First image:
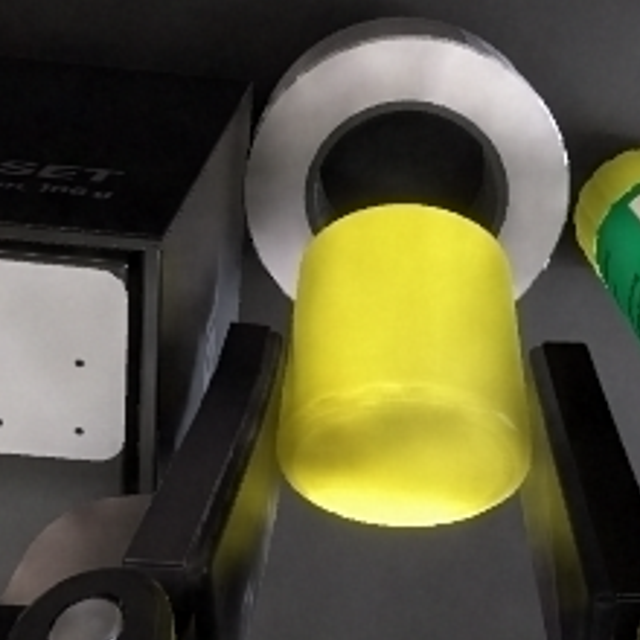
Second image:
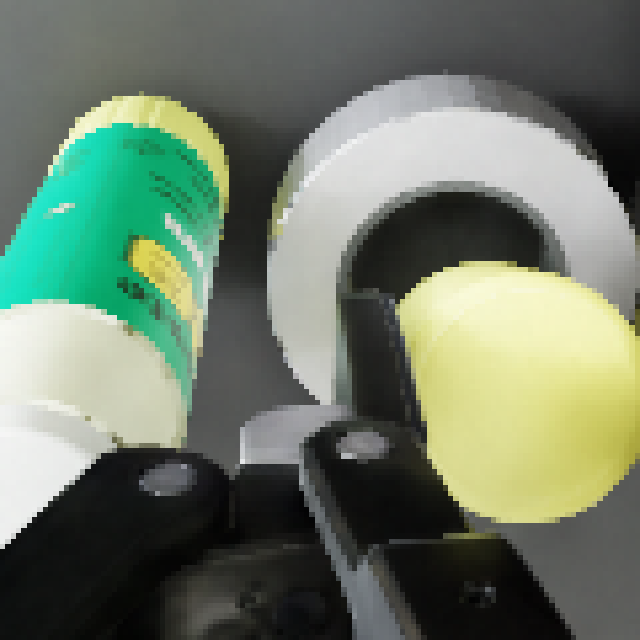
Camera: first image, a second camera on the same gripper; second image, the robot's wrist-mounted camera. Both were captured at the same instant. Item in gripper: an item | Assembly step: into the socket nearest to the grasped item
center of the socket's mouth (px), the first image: [406, 199]
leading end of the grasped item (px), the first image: [404, 280]
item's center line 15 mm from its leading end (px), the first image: [403, 367]
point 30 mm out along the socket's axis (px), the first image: [417, 274]
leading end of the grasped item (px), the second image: [485, 371]
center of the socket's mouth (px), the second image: [452, 289]
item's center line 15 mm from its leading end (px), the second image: [505, 384]
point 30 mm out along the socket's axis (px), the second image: [471, 376]
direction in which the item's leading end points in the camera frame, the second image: [0.03, -0.04, 1.00]
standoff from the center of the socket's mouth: 30 mm
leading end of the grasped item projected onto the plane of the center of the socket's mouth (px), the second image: [463, 284]
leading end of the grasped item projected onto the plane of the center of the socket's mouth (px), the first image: [396, 203]
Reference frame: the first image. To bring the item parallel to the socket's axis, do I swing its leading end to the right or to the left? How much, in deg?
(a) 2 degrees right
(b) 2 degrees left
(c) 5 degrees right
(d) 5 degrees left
d
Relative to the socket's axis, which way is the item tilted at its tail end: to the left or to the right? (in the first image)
left
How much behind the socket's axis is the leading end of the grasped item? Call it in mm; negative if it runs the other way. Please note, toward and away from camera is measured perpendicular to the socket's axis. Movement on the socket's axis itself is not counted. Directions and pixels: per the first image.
1
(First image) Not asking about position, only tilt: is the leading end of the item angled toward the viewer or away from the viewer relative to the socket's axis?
toward
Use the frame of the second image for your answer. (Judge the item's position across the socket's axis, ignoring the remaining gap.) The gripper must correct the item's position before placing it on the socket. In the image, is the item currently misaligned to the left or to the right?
To the right
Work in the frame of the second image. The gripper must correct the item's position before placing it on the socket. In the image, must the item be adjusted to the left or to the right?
To the left
